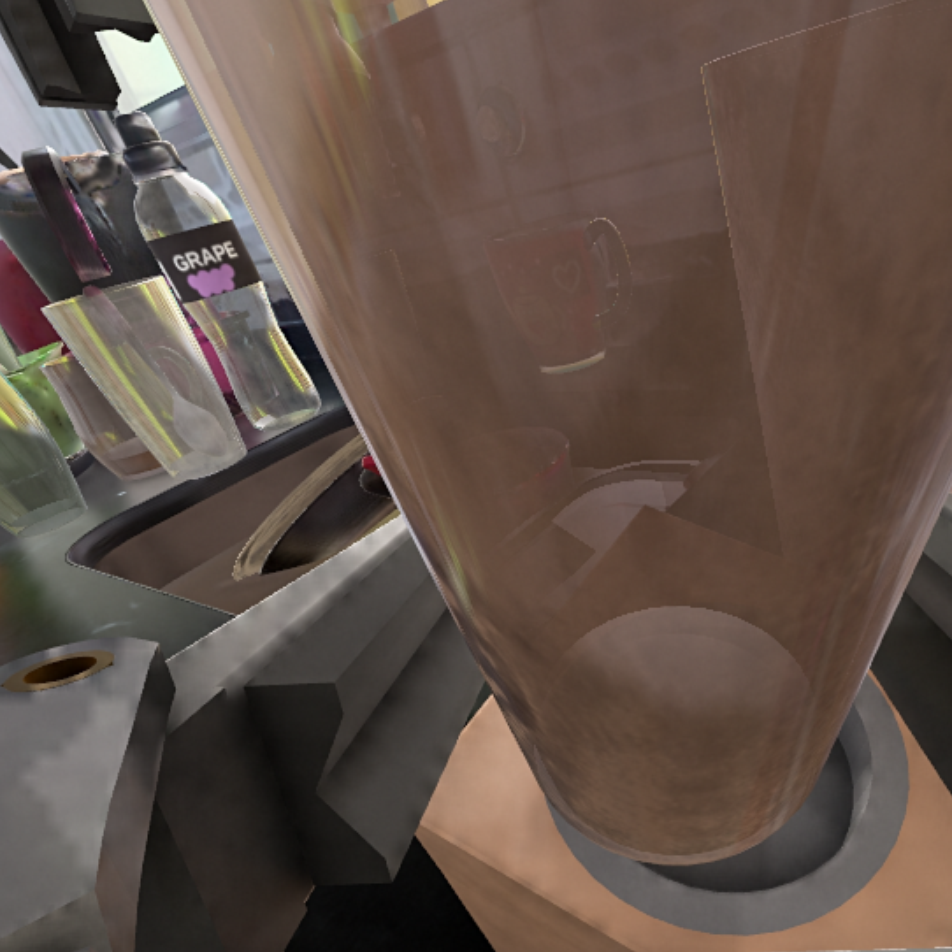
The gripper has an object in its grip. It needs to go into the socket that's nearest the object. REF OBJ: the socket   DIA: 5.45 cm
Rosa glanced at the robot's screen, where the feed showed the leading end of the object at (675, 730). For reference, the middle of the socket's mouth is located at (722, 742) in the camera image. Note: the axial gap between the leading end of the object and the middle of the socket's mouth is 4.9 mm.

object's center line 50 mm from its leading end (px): (670, 506)
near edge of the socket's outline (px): (701, 889)
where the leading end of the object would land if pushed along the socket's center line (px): (674, 743)
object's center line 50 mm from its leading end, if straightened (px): (697, 524)
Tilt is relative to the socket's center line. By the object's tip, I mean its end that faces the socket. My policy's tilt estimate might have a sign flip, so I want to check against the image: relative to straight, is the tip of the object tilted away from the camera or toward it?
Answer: The tip is tilted toward the camera.
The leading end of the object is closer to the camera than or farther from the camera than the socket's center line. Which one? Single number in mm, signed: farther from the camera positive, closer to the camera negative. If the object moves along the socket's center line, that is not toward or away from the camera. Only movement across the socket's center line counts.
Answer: -2
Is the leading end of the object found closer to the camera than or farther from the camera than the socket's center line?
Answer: closer
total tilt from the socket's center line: 5°
